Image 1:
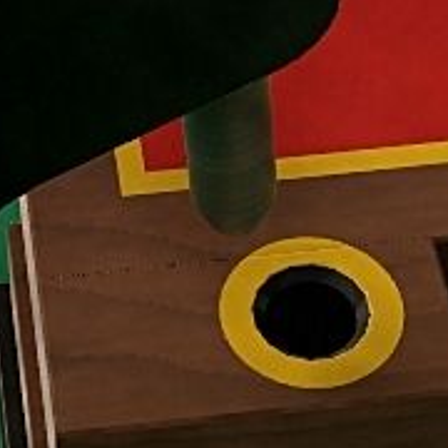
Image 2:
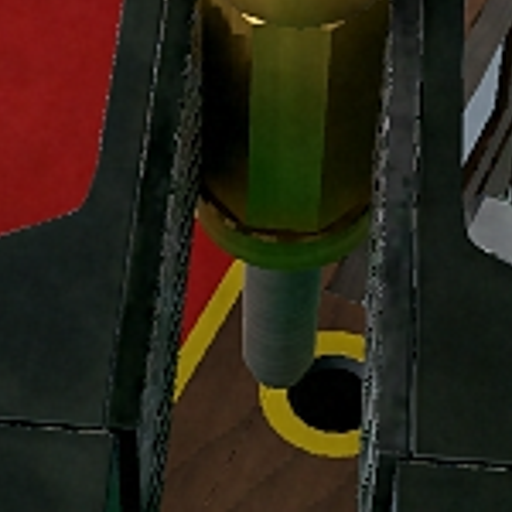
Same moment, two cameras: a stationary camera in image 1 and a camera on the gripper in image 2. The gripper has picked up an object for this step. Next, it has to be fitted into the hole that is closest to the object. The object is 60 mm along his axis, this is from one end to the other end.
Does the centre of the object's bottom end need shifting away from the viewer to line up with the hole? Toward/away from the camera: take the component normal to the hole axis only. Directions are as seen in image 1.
no
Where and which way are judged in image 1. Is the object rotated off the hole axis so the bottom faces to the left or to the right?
right
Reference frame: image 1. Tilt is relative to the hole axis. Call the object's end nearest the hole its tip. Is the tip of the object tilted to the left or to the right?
The tip is tilted to the right.
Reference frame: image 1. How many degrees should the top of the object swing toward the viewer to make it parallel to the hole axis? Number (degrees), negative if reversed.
-2.9
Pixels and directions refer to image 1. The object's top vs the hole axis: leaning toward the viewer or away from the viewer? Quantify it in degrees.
2.9° toward
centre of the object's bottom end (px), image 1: (235, 214)
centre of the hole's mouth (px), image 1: (311, 310)
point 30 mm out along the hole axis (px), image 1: (329, 19)
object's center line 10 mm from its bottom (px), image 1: (228, 124)
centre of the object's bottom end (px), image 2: (277, 369)
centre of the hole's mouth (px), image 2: (335, 392)
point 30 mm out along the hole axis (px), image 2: (352, 155)
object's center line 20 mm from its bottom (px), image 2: (285, 226)
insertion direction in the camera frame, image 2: [-0.02, 0.74, 0.67]
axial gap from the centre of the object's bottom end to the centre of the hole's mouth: 7.4 mm
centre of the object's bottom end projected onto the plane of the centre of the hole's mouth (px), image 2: (275, 422)
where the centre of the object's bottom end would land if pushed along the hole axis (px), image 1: (233, 280)
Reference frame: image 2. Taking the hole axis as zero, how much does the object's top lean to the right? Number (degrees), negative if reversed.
0.4
